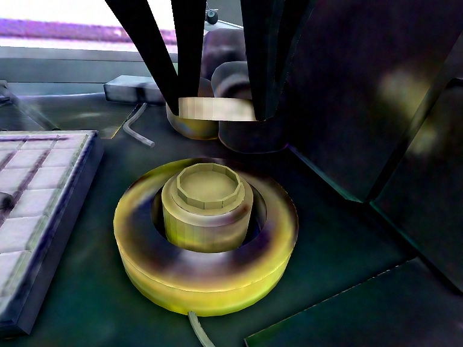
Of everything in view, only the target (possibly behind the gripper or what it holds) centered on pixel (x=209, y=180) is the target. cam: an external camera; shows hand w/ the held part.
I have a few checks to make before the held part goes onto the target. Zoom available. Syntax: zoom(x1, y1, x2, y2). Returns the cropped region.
zoom(110, 50, 280, 220)
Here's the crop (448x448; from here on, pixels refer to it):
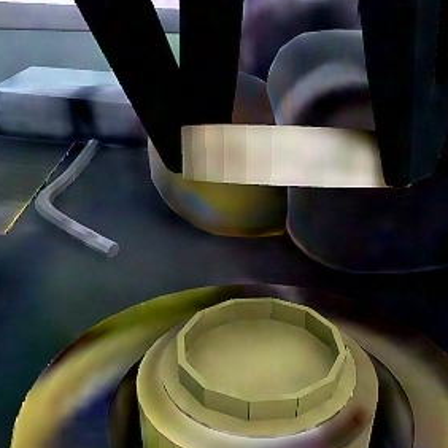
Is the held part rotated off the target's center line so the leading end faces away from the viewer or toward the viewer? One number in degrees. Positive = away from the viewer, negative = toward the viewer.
-21
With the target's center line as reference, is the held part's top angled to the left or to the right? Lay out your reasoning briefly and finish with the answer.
Leading end at (297, 181)
10 mm back along its center line: (298, 122)
If it were straight, that would be at (301, 125)
The difference has a component of 2.7 px to the left
At about 5.83 px/mm, that's 2.7 / 5.83 = 0.5 mm
Its top leans asin(0.5 / 10) = 3° that way, so its leading end points to the right
Final answer: left
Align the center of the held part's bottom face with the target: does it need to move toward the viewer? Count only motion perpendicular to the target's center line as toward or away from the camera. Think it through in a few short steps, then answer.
Leading end at (297, 181), target at (261, 343)
Gap along the axis ≈ 32.9 mm
Pushed straight on, it lands at (285, 330)
Its miss has a component of 15.0 px away from the viewer
Scale that way ≈ 2.92 px/mm
Offset = 15.0 / 2.92 = 5.1 mm
Final answer: yes
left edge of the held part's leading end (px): (184, 177)
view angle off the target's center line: 52°
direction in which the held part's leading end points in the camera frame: [-0.03, 0.97, 0.26]
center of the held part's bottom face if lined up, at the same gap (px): (269, 191)
